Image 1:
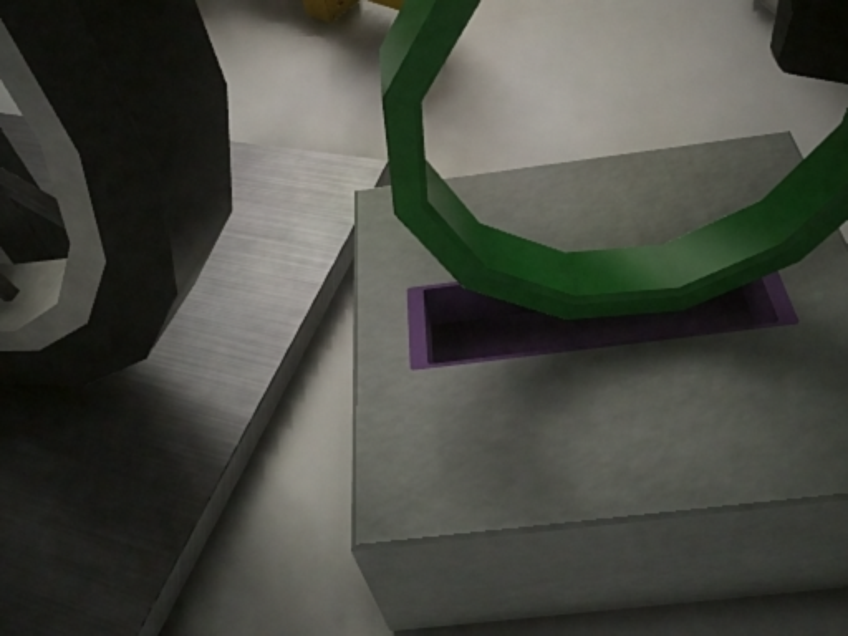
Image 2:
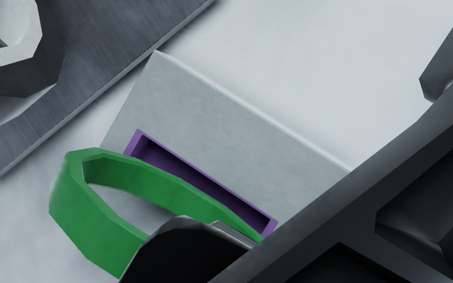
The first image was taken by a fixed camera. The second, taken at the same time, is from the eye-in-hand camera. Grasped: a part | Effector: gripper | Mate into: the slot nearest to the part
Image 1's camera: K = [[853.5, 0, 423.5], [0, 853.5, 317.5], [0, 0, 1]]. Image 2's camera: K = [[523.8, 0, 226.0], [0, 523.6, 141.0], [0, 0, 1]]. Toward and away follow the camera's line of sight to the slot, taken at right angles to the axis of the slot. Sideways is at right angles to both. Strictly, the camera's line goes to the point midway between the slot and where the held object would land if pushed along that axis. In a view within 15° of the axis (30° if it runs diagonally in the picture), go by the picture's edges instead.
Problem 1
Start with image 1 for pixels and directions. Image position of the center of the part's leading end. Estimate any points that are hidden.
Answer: [617, 289]

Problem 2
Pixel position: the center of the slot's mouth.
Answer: [592, 304]

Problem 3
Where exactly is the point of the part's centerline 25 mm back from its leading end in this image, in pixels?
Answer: [637, 177]

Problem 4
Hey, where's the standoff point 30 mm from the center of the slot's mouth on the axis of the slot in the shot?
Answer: [594, 177]

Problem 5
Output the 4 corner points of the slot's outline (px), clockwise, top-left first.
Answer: [423, 289], [749, 247], [779, 321], [427, 364]

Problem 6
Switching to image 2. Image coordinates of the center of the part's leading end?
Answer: [195, 205]

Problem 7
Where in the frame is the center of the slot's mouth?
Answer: [193, 194]

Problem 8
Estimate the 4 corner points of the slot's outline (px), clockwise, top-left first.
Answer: [142, 134], [270, 219], [246, 257], [121, 171]

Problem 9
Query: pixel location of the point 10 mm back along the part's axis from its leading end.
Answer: [189, 210]

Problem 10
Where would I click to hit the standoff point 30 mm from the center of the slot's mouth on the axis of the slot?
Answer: [166, 205]

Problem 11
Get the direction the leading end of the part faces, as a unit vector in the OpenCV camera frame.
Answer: [0.15, -0.06, 0.99]

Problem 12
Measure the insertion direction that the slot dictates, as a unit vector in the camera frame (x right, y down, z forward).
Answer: [0.23, -0.02, 0.97]

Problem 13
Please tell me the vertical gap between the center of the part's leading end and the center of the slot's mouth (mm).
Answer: 5.2

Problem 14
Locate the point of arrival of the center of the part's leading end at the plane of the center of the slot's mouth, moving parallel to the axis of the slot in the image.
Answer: [199, 203]

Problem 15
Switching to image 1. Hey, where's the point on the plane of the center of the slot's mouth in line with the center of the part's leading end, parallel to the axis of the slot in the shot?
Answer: [616, 309]

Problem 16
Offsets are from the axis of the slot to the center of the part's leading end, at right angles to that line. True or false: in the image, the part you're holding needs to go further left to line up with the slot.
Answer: True

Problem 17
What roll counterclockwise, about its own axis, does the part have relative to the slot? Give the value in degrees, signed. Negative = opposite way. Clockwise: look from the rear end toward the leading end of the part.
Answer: 1

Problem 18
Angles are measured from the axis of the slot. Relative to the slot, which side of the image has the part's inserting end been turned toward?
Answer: Left

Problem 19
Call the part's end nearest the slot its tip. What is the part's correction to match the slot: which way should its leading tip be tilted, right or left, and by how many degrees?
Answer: Right, 5 degrees

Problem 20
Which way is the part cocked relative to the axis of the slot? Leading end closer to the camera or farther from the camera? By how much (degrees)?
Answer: 2 deg closer

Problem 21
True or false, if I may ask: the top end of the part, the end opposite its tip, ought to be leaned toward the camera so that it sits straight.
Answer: True
